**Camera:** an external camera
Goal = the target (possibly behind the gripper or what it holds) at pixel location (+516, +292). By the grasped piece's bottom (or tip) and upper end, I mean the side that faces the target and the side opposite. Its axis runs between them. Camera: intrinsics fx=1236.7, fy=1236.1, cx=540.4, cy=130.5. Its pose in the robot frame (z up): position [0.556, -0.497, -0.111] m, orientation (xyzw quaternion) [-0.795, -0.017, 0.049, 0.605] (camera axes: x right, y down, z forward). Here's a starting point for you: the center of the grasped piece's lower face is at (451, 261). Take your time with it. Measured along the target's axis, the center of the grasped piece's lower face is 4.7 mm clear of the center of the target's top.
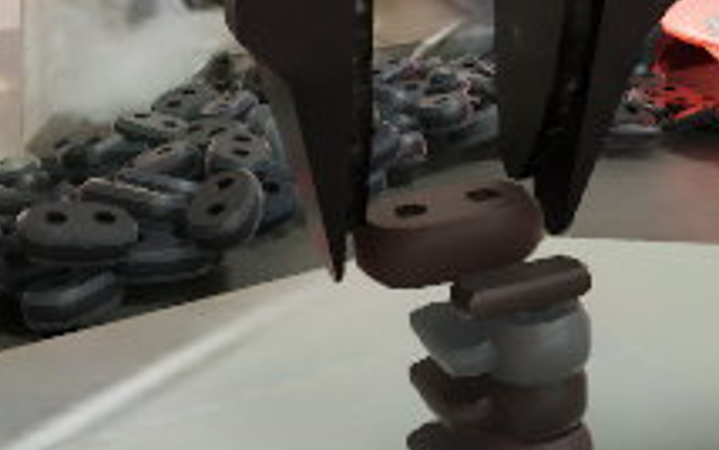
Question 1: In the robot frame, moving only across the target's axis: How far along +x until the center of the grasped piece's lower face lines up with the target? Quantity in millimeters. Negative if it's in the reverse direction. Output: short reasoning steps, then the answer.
Move right ≈ 7.2 mm, along [0.99, 0.16, 0.00]
Move farther from the camera ≈ 0.4 mm, along [-0.16, 0.99, 0.00]
x: 7.2 × 0.99 + 0.4 × -0.16 = 7.1 mm
=> +7.1
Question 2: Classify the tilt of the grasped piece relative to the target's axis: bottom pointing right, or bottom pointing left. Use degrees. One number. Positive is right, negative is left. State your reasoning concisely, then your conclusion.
Bottom at (451, 261)
10 mm back along its center line: (444, 179)
If it were straight, that would be at (445, 178)
The difference has a component of 0.9 px left
At about 8.87 px/mm, that's 0.9 / 8.87 = 0.1 mm
Its upper end leans asin(0.1 / 10) = 1° that way, so its bottom points right
=> +1
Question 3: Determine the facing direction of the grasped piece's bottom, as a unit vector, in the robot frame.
[0.01, 0.02, -1.00]
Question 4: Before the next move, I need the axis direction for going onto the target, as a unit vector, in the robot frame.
[0.00, 0.00, -1.00]
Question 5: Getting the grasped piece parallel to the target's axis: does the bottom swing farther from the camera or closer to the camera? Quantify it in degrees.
1° closer
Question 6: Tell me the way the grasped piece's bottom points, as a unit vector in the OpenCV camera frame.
[0.07, 0.96, 0.28]
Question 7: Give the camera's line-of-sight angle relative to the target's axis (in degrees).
67
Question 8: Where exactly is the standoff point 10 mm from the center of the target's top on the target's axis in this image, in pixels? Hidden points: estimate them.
(511, 212)
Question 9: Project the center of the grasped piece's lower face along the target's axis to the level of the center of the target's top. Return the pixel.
(454, 299)
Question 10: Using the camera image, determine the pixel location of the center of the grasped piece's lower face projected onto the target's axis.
(513, 255)
